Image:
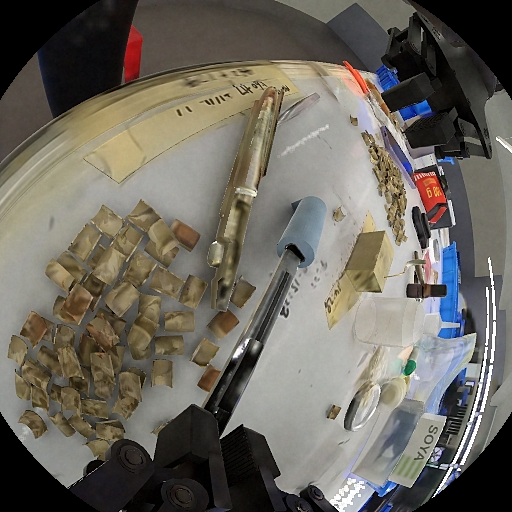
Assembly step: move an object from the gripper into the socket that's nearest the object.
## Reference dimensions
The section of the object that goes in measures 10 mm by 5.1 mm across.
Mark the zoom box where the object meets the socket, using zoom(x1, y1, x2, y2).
zoom(230, 220, 330, 320)
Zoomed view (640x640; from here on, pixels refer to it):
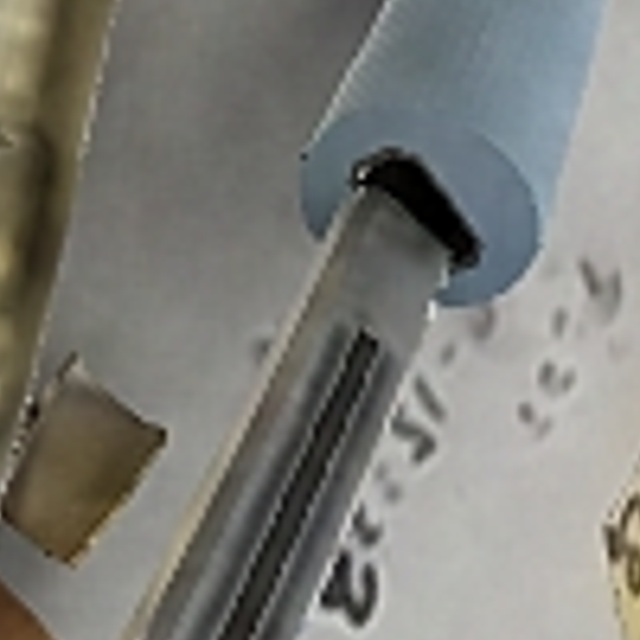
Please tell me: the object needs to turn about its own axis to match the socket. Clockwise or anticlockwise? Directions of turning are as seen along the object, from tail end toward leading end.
clockwise
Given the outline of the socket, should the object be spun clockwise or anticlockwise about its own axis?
clockwise
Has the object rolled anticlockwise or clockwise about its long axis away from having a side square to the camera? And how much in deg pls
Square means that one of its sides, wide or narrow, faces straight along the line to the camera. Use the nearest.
clockwise, 26.0 degrees
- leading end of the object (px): (397, 234)
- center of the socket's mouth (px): (417, 214)
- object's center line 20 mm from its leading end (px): (317, 416)
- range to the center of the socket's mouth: 10.5 cm
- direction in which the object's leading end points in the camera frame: [0.40, -0.63, 0.67]
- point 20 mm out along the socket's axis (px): (342, 392)
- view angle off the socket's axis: 41.5 degrees
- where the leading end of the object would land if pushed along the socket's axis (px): (400, 227)
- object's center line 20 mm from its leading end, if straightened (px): (318, 414)
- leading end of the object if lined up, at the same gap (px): (414, 221)
